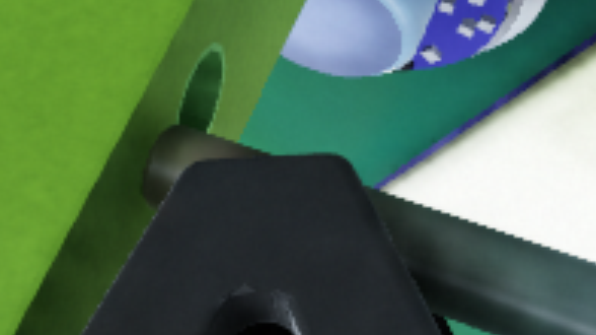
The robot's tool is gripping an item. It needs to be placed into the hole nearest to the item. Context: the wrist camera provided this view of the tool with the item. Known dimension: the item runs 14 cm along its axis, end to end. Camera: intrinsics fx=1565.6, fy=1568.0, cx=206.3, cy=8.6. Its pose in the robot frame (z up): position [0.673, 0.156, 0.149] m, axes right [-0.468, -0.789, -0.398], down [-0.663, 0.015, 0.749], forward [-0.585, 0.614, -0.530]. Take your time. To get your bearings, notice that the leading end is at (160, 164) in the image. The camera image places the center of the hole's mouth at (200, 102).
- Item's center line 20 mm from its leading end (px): (359, 233)
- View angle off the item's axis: 66°
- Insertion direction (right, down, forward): [-0.91, -0.26, 0.32]
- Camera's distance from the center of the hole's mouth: 15.4 cm
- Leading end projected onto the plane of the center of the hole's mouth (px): (148, 160)
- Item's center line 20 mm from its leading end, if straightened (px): (366, 230)
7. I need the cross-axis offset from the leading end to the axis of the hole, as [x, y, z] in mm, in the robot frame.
[-4.6, 2.1, -10.5]
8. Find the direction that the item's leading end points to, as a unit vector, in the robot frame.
[0.34, 0.94, -0.07]
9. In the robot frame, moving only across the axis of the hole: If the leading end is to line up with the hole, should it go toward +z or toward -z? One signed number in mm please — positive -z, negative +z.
10.5
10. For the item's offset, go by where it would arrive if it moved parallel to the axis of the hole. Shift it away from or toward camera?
Away
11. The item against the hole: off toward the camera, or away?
toward the camera
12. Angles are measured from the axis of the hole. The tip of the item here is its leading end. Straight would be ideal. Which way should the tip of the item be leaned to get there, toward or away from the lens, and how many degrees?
Toward the lens, 6°
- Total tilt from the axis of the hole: 6°
